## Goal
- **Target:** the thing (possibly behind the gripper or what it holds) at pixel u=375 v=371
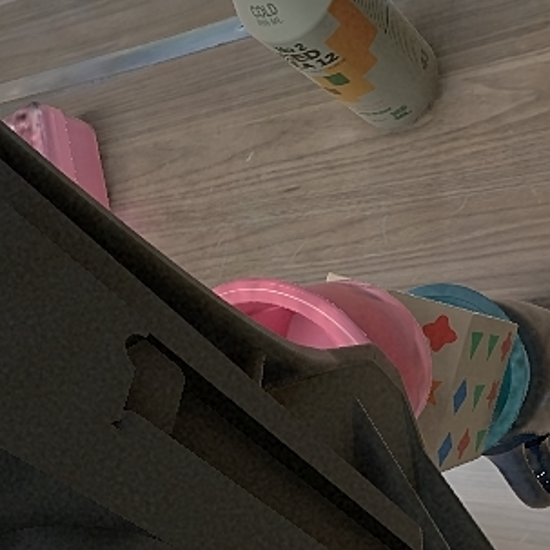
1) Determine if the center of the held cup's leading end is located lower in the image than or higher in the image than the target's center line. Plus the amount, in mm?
3.5 mm higher

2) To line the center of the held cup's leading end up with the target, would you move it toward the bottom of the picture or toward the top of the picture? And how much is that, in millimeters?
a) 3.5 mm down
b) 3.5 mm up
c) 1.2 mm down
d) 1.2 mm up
a

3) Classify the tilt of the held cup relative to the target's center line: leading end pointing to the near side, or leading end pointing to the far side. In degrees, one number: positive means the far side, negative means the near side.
0

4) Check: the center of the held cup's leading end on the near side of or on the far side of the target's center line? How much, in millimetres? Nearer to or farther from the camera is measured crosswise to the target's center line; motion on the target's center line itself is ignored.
0.8 mm to the near side

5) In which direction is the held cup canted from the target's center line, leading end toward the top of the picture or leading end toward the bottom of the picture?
up

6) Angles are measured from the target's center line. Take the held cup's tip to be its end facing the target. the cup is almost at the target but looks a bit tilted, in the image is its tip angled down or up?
its tip is angled up.
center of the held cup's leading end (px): (356, 360)
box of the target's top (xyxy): [286, 270, 474, 481]
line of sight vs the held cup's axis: 34°
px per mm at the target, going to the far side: 2.6
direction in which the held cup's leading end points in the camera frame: [0.38, -0.29, 0.88]
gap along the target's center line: 15.0 mm
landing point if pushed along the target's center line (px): (377, 361)
